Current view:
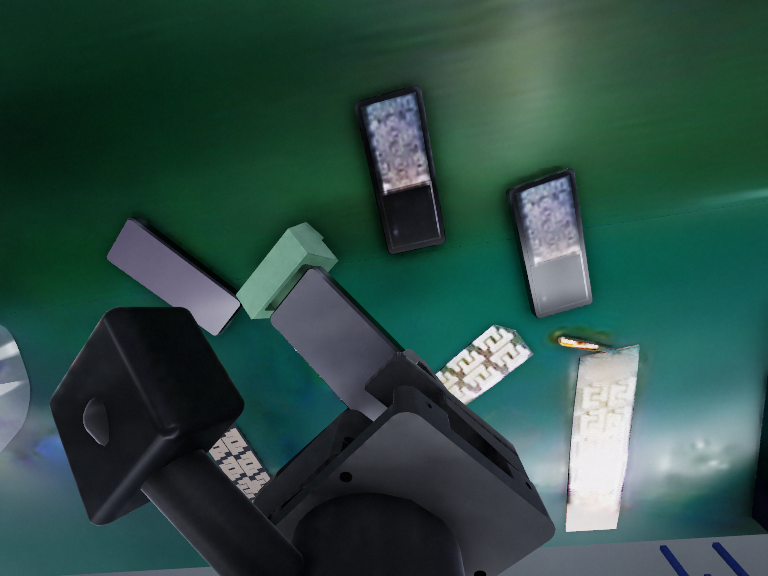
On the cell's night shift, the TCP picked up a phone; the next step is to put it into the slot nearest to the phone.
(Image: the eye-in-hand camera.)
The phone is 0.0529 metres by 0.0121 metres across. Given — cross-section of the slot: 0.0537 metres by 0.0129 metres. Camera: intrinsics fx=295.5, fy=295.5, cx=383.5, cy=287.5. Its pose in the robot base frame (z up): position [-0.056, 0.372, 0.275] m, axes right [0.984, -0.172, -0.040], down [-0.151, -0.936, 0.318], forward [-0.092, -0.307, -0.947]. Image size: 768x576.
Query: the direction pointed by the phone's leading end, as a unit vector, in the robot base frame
[-0.61, 0.71, -0.35]

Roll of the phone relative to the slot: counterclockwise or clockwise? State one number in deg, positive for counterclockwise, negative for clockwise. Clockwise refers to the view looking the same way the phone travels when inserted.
-1

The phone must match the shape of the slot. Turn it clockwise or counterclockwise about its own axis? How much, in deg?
counterclockwise, 1 degree

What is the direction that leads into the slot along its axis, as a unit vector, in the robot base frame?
[-0.53, 0.68, -0.50]

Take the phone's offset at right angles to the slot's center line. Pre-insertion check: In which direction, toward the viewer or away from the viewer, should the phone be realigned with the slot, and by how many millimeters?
Away from the viewer, 30.5 mm

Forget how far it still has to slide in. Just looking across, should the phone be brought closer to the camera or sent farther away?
farther away

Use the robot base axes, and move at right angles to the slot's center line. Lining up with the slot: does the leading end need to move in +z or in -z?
-z

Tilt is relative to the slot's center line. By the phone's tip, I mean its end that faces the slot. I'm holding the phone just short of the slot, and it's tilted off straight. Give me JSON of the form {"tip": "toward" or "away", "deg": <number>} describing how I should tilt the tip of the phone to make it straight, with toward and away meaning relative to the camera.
{"tip": "away", "deg": 7}

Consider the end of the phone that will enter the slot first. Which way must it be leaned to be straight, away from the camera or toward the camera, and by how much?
Away from the camera, 7°

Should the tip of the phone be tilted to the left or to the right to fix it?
The tip should be tilted to the right.
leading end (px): [292, 291]
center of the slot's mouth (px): [288, 288]
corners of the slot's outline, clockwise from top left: [303, 263], [313, 265], [275, 310], [263, 310]
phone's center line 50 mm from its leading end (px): [342, 343]
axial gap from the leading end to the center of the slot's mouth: 0.0208 m
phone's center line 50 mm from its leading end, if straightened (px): [333, 348]
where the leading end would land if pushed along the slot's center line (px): [277, 270]
